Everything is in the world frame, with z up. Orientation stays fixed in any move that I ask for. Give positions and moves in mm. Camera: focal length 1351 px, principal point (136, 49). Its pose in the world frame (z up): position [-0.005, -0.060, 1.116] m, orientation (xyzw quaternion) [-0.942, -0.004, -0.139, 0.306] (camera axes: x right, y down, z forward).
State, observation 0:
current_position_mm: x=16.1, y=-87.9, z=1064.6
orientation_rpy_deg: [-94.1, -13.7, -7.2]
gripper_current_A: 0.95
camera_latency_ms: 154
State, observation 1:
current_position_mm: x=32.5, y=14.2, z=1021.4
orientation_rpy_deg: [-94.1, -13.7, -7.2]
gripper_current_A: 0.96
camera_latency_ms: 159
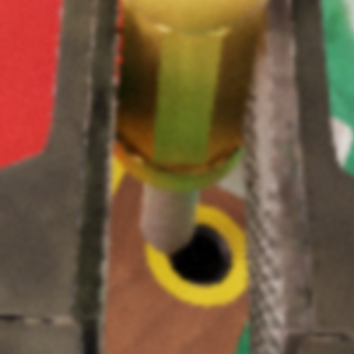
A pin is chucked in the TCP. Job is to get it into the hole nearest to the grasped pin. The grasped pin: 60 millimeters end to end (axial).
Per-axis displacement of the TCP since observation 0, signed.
x=16.4, y=102.1, z=-43.2
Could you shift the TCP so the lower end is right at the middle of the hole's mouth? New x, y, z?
x=36.7, y=13.0, z=1020.4
